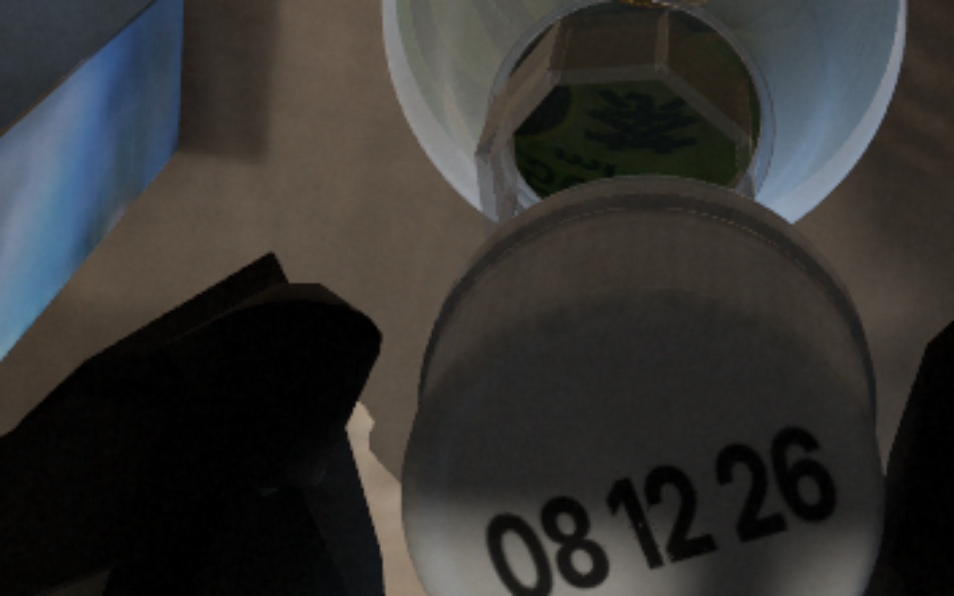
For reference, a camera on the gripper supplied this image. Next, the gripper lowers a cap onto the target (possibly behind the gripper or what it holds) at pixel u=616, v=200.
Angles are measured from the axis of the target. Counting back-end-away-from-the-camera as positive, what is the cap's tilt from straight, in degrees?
-3 degrees
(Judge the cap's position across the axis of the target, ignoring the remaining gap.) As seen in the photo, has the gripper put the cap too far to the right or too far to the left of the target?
It has put it too far to the right.
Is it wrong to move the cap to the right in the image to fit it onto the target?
Yes
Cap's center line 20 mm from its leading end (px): (641, 515)
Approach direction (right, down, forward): [0.05, -0.42, 0.90]
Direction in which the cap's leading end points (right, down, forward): [0.05, -0.37, 0.93]
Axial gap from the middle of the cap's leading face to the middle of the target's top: 33 mm
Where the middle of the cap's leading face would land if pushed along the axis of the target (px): (658, 208)
